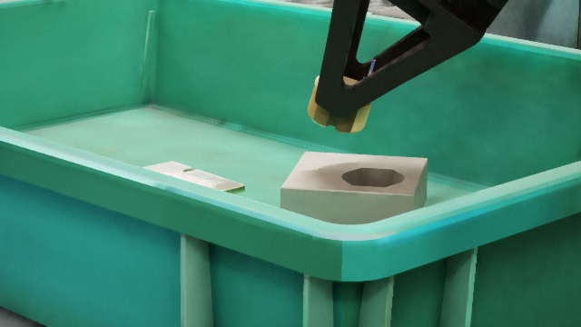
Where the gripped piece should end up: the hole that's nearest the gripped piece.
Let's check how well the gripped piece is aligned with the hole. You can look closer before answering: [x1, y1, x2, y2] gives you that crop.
[200, 0, 430, 230]
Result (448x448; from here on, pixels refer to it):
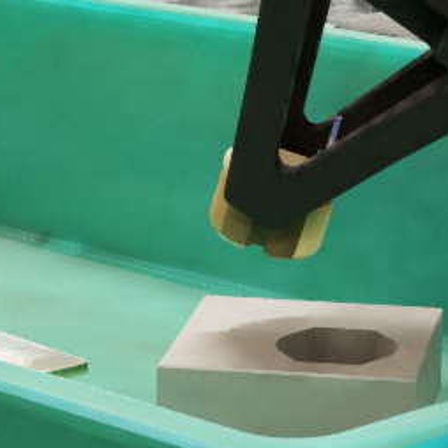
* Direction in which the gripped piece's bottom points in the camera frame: [-0.27, 0.89, 0.37]
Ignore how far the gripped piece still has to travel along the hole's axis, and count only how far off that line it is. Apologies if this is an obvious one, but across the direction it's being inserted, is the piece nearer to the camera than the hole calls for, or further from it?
further
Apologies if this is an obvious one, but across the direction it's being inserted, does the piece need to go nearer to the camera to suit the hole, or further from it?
nearer
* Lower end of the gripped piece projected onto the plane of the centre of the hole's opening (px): (259, 339)
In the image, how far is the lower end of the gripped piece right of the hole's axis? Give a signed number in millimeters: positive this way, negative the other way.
-18
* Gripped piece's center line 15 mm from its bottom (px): (279, 180)
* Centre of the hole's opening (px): (336, 345)
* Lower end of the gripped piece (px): (261, 239)
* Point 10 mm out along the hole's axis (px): (337, 303)
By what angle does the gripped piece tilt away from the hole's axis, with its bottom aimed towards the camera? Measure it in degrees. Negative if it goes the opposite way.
-6
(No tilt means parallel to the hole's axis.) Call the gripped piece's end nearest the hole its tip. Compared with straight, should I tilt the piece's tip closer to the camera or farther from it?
Closer to the camera.
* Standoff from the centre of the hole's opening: 24 mm
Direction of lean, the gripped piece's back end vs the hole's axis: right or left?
Right
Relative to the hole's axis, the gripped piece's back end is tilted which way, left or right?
Right
